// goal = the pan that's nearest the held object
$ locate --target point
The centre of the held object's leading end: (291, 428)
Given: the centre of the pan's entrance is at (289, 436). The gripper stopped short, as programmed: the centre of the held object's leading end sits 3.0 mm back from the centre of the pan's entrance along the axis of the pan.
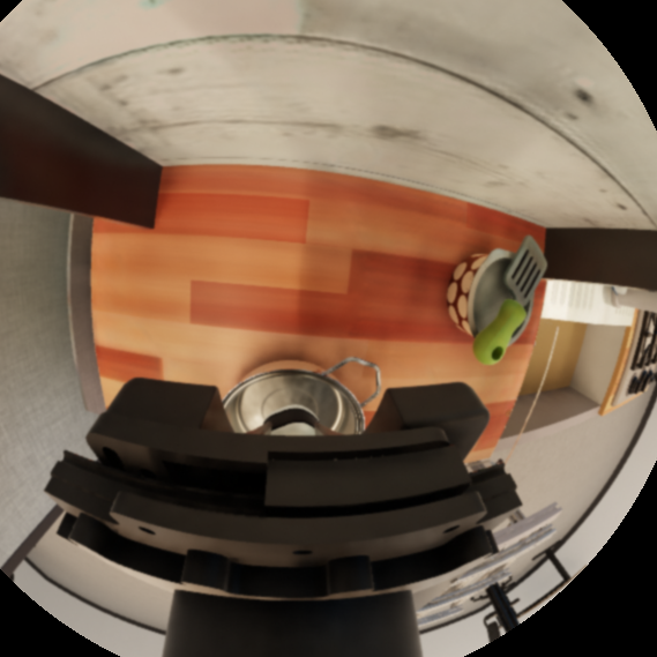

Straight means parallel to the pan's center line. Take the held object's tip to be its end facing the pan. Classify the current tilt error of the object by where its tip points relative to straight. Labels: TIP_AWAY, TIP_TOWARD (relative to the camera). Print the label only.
TIP_AWAY
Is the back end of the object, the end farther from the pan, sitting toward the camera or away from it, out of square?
Toward the camera
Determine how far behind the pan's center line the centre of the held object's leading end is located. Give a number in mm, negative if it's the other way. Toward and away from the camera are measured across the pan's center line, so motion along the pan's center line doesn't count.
-9
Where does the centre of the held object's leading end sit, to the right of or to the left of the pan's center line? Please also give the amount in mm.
1 mm right
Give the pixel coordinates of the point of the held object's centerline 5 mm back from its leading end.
(291, 431)
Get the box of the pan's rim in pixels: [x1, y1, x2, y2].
[216, 371, 363, 483]
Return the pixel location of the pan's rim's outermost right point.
(362, 432)
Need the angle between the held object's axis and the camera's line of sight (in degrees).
27
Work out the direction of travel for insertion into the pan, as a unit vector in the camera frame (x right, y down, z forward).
[-0.01, -0.17, 0.99]
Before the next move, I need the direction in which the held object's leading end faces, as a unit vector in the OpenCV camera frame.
[-0.02, 0.01, 1.00]
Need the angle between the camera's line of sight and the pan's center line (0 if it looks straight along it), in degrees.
39
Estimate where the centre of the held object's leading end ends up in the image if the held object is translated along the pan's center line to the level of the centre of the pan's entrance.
(291, 425)
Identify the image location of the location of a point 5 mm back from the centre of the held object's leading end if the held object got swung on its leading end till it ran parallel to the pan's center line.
(291, 433)
